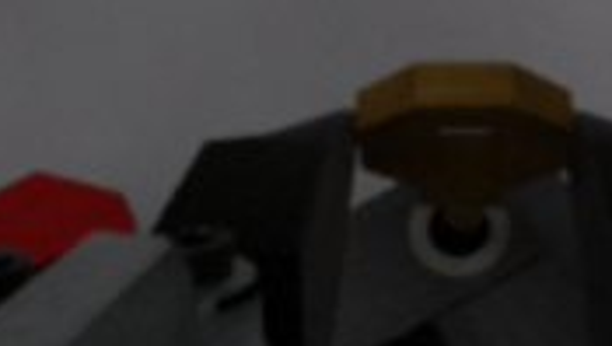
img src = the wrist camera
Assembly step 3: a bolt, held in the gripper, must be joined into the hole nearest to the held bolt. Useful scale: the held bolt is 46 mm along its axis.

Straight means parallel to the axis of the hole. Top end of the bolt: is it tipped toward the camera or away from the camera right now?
toward
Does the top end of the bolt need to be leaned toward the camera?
No
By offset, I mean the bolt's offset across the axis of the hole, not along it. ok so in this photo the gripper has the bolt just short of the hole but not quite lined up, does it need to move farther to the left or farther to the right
farther to the left
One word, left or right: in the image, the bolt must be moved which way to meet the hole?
left
